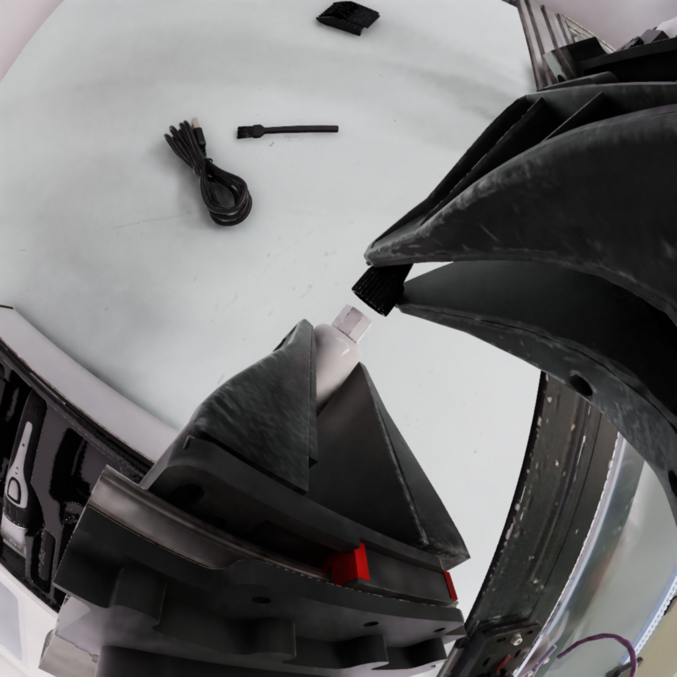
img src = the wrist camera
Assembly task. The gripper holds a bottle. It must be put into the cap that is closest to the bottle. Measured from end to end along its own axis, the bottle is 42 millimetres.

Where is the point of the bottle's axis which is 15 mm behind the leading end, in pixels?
x=334, y=347
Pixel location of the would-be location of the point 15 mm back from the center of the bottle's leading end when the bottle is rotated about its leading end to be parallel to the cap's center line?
x=333, y=346
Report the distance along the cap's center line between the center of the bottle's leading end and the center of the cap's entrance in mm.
4.9 mm
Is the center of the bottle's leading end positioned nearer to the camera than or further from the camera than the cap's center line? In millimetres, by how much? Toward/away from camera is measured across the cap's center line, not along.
Can't tell exactly from this view: probably between 0.0 mm and 15.0 mm further. I'd look again from closer, or from another side.
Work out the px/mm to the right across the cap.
2.8
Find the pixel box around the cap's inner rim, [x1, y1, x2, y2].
[353, 291, 383, 315]
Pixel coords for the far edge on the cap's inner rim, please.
x=367, y=304
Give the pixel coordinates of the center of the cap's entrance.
x=368, y=303
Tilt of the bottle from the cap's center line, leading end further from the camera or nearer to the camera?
further
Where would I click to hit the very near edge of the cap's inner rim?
x=369, y=301
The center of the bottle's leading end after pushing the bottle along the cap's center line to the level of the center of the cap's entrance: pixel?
x=367, y=304
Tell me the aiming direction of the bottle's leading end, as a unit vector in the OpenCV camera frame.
[0.60, -0.80, 0.09]
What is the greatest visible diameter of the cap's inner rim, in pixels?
38
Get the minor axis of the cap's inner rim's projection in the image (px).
4
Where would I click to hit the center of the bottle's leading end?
x=359, y=314
